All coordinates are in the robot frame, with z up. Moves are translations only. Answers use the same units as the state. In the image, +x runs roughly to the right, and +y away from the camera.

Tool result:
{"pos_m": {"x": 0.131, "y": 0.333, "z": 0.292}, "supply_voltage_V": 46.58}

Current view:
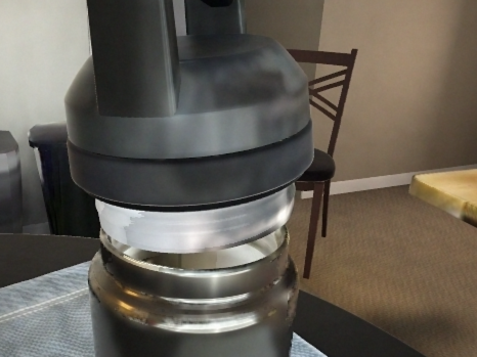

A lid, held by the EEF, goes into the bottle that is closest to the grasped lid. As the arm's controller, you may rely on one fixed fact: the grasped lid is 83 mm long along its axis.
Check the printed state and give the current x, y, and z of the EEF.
{"x": 0.131, "y": 0.333, "z": 0.292}
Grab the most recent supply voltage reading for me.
46.58 V
